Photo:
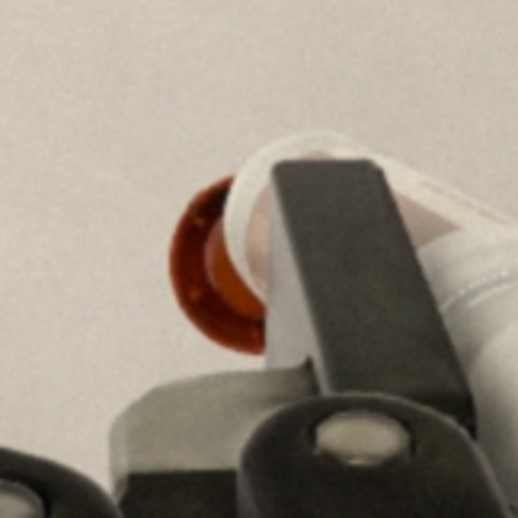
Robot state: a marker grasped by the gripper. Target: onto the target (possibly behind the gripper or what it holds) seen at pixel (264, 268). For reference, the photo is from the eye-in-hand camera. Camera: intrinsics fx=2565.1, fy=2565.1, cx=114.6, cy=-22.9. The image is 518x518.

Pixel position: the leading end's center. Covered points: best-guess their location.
x=314, y=222
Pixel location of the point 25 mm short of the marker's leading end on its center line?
x=355, y=253
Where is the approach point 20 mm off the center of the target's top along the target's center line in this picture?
x=276, y=293
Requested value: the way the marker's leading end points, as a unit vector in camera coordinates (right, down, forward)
[-0.06, -0.01, 1.00]
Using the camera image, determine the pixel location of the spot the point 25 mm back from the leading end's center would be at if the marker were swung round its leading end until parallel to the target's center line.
x=336, y=248
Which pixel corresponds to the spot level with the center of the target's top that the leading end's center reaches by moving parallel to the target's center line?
x=313, y=220
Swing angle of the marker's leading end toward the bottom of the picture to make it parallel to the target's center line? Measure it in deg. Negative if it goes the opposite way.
+1
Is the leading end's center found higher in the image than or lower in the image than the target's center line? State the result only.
higher
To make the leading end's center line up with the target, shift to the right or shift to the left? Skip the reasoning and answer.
left
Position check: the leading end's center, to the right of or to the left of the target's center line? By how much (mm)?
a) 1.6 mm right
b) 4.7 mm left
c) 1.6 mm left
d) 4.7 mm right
d
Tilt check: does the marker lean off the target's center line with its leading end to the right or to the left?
left
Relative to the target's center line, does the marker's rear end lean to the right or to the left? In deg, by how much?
4° right
